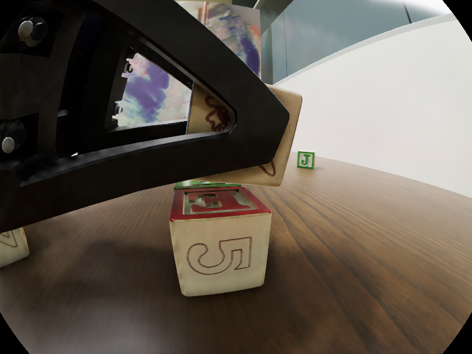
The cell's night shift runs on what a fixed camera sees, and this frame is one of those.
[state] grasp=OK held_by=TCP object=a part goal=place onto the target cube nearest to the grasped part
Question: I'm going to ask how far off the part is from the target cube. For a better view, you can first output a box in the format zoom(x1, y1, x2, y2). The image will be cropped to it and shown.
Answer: zoom(90, 70, 330, 310)
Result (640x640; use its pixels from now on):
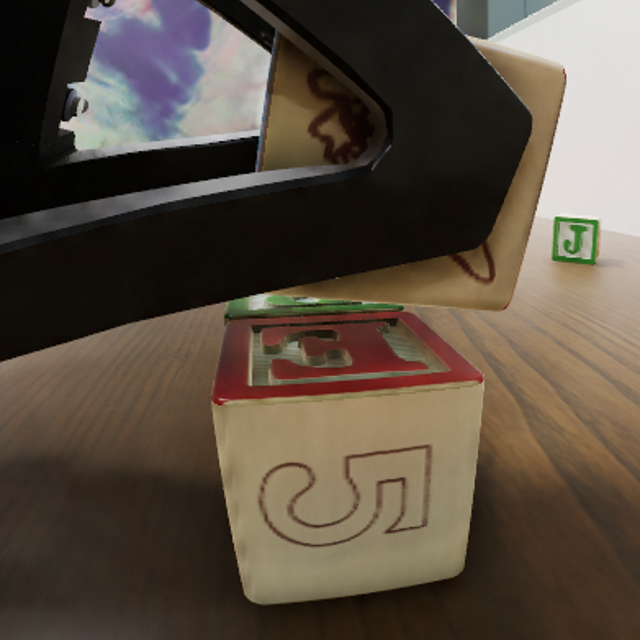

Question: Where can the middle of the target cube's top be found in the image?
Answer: (335, 344)

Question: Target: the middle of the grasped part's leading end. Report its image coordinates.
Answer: (361, 260)

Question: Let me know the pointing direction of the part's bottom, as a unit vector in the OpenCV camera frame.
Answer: [-0.18, 0.91, 0.37]

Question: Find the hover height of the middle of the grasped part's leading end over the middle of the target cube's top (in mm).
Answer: 10 mm

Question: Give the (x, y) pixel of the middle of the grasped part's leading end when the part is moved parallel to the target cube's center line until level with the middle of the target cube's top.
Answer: (361, 332)

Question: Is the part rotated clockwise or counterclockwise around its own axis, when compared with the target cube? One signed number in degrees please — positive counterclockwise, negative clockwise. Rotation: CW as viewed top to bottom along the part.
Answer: -1

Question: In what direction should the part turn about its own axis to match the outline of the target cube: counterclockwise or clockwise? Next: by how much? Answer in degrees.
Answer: counterclockwise, 1°

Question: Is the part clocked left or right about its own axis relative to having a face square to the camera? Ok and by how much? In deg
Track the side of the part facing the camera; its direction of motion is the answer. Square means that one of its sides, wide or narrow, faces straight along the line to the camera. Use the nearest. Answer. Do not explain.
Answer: right, 13°

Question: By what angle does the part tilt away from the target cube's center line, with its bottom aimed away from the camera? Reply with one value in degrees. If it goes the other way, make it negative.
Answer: +10

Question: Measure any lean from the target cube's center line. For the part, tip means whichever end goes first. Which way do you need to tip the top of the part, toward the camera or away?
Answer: away

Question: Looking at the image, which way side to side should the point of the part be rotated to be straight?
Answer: Right

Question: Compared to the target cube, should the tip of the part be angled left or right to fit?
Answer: Right.

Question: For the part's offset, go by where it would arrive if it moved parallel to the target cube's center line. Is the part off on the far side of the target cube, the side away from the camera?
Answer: Yes
